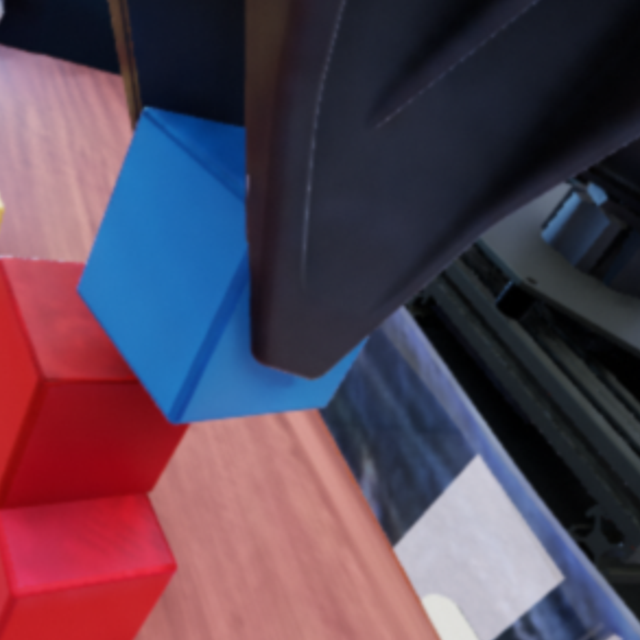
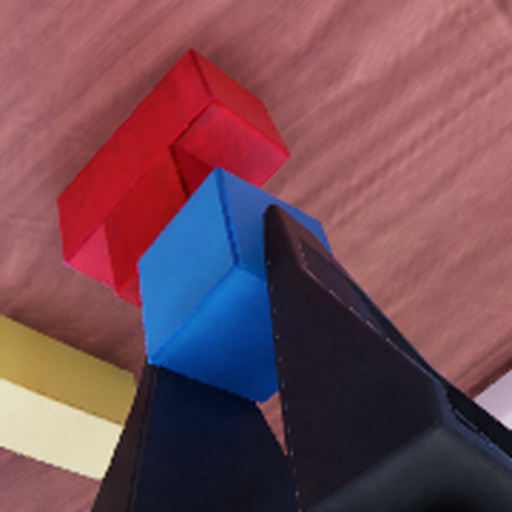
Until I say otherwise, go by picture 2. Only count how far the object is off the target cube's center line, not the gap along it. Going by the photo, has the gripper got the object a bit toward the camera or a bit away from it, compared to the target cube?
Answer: A bit toward the camera, 14.5 mm.
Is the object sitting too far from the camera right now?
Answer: No
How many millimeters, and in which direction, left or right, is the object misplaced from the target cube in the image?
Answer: 8.3 mm, right
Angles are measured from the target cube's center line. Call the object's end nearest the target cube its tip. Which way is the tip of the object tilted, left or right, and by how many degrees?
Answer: Right, 5 degrees
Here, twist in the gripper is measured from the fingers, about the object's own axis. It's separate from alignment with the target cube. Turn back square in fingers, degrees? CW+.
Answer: +6°
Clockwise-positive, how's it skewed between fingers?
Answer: -6°
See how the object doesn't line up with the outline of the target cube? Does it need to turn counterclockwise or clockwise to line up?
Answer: clockwise
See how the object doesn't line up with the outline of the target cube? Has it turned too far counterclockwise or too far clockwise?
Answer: counterclockwise
